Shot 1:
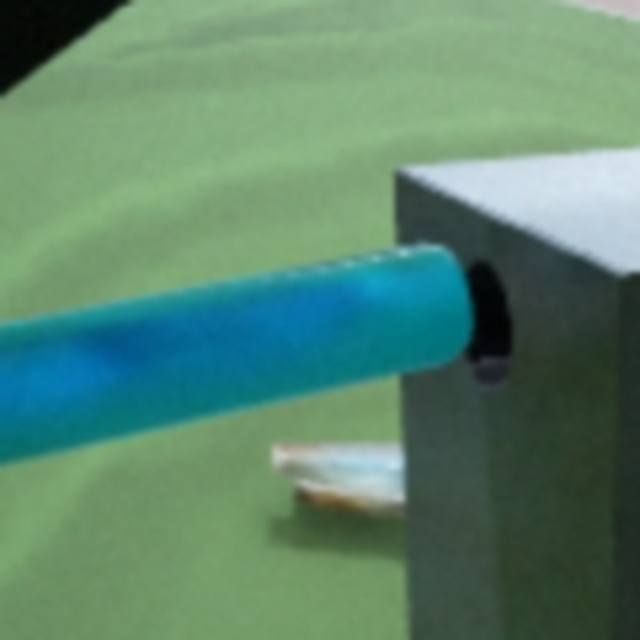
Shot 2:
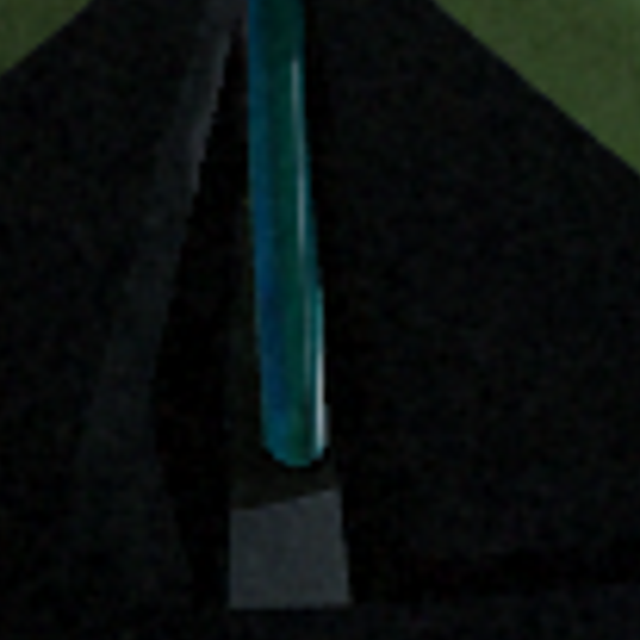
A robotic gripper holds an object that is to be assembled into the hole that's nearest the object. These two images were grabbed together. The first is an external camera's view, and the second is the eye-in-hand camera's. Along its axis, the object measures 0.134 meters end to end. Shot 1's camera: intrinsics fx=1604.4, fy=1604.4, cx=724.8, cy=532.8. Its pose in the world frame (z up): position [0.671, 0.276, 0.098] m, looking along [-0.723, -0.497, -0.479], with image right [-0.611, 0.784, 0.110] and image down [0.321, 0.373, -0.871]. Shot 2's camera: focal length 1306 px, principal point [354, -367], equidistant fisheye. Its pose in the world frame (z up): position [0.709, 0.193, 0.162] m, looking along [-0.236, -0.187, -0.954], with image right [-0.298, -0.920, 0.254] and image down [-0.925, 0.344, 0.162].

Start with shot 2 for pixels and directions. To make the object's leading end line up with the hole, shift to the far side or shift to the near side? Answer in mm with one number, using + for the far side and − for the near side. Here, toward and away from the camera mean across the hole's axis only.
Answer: +2.6
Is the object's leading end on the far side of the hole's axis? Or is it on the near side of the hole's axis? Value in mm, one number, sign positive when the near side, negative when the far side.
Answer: +2.6
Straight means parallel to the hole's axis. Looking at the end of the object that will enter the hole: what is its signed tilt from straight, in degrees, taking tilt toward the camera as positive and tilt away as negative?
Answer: 5°
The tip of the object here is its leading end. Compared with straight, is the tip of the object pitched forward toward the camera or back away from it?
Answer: The tip is pitched forward toward the camera.
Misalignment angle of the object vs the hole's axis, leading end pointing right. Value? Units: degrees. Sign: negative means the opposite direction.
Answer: 0
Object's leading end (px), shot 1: [453, 299]
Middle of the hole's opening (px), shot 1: [485, 326]
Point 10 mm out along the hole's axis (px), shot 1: [342, 346]
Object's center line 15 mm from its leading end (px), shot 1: [222, 349]
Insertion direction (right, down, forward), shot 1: [0.81, -0.20, 0.55]
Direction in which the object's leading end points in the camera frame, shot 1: [0.83, -0.27, 0.48]
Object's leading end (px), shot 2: [295, 446]
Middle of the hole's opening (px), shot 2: [297, 447]
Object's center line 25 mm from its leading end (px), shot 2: [286, 258]
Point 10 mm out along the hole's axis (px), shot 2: [293, 384]
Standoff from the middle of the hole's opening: 2.7 mm
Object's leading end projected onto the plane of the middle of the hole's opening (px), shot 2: [296, 463]
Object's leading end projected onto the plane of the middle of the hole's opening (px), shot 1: [492, 294]
